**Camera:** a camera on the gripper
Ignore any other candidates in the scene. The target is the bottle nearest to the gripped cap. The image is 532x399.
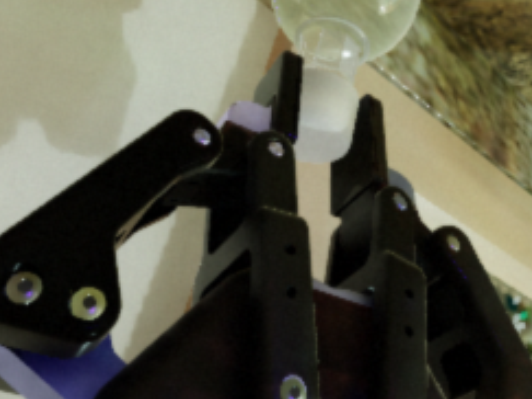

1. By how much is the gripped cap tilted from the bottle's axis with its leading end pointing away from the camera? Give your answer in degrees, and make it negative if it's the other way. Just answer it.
1
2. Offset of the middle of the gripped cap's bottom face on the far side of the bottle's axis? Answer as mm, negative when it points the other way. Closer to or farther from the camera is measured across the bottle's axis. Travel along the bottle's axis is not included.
-3.3
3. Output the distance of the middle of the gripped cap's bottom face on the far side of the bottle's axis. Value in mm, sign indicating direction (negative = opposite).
-3.3
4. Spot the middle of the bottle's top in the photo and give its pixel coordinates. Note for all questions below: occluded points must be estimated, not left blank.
x=322, y=82
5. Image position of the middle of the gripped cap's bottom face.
x=317, y=94
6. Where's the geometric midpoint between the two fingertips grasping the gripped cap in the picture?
x=319, y=92
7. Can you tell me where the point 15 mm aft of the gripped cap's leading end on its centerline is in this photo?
x=309, y=132
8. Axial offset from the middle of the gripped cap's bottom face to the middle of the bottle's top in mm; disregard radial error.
7.6 mm
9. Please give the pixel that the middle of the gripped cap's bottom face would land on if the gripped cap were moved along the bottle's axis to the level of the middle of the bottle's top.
x=322, y=76
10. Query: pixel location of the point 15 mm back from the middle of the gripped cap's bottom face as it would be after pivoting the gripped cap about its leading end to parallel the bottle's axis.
x=308, y=132
